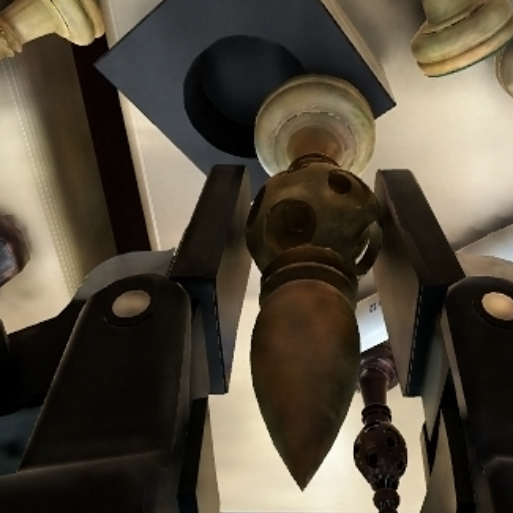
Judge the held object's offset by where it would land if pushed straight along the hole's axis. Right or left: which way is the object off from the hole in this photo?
It's off to the right.
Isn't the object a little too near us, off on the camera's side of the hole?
No
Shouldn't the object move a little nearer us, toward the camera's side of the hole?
Yes
